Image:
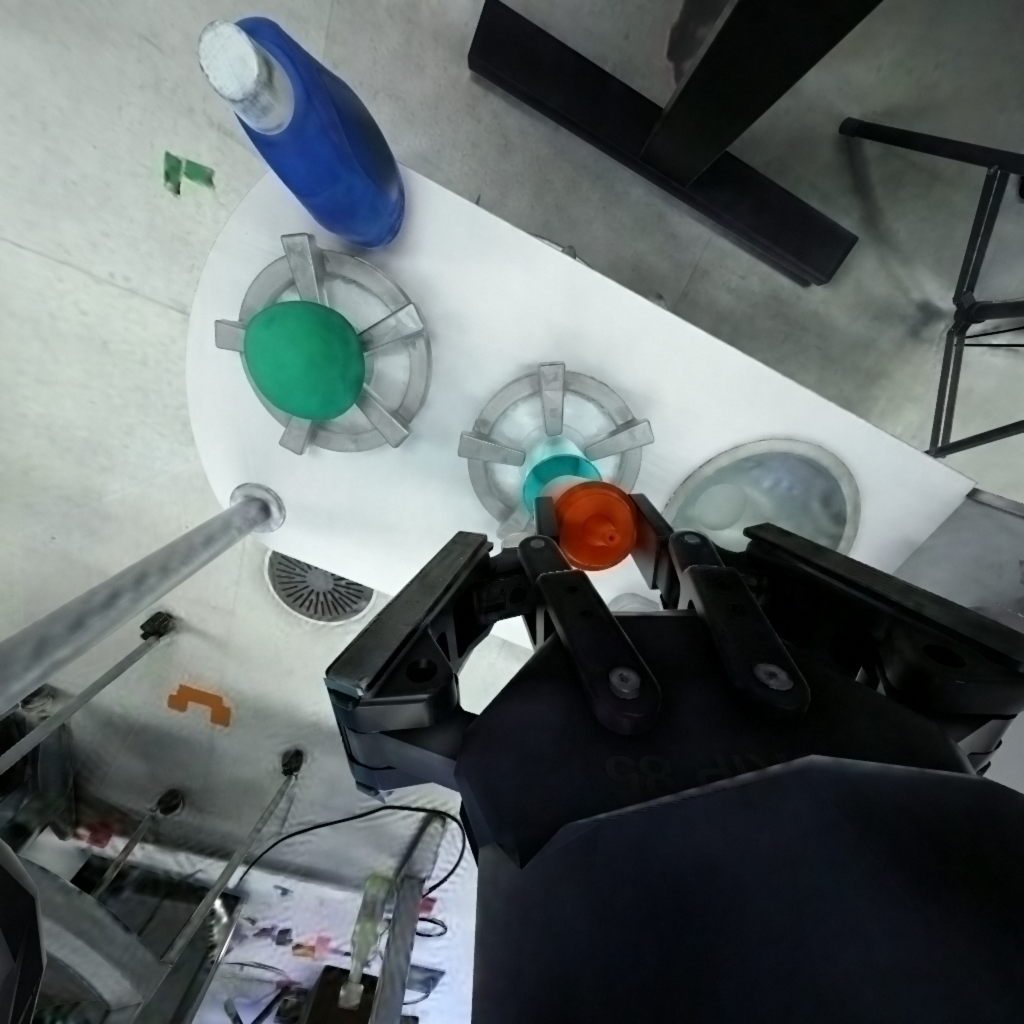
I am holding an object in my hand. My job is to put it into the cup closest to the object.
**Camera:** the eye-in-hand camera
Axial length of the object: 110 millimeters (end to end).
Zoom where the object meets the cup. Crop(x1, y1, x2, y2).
crop(450, 410, 790, 750)
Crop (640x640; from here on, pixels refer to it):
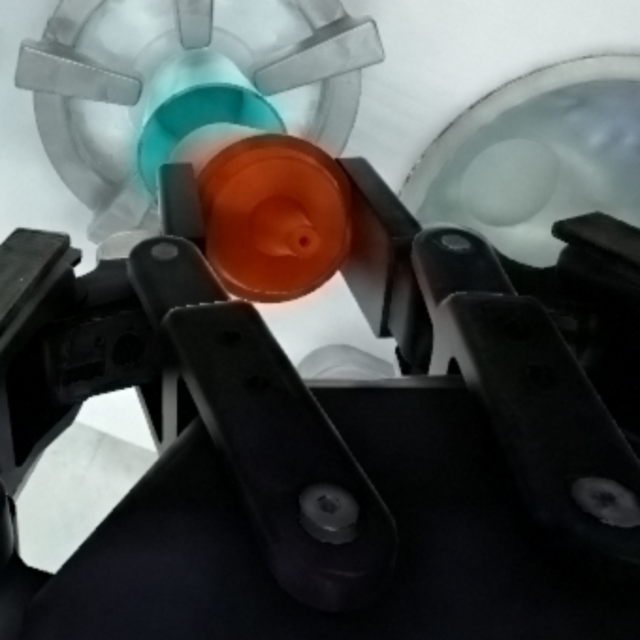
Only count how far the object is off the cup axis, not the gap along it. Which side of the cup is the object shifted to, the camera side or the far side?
The far side, 5.6 mm.
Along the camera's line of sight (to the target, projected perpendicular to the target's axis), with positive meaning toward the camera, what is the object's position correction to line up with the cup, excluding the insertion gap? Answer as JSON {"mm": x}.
{"mm": 5.6}
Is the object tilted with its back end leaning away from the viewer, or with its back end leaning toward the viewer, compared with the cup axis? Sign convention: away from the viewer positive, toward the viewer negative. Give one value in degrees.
-13
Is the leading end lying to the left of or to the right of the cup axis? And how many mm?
right, 0.6 mm
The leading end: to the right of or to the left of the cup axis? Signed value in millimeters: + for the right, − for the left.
0.6
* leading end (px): x=221, y=178
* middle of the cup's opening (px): x=213, y=157
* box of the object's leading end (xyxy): [165, 122, 277, 232]
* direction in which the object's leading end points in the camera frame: [0.04, -0.17, 0.98]
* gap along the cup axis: 4.7 mm
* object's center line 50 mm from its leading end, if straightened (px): x=242, y=253
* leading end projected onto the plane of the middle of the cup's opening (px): x=219, y=172
